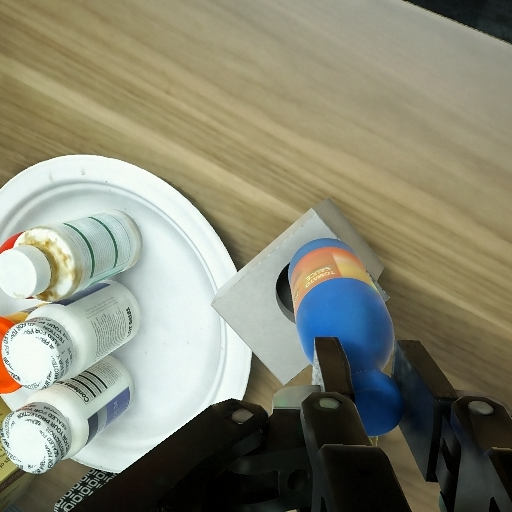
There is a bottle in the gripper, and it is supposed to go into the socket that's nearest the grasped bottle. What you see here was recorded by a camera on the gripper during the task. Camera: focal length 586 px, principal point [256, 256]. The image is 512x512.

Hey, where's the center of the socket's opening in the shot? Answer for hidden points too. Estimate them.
[313, 291]
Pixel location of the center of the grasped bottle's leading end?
[325, 272]
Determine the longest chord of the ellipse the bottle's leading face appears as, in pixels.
75 px
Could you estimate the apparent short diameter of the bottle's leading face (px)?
70 px
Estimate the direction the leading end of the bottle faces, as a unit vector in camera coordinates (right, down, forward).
[-0.01, -0.31, 0.95]
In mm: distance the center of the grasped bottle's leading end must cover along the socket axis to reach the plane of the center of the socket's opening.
Can't tell exactly when looking along the axis: about 0 to 11 mm. A side view would settle it.
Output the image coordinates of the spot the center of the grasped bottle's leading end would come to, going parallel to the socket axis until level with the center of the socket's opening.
[324, 270]
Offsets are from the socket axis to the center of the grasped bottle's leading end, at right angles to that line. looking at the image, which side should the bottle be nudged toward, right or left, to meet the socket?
left
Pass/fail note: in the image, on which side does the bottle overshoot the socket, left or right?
Right
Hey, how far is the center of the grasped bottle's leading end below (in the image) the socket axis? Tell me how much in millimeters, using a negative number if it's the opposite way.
-9.5
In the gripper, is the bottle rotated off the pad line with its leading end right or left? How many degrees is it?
Left, 1 degree
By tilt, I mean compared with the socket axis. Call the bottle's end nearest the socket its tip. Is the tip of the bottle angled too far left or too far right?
Too far left
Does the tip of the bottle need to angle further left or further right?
Further right
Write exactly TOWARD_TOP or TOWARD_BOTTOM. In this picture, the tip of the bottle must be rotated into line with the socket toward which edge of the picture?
TOWARD_BOTTOM
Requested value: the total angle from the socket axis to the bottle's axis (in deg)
10 degrees
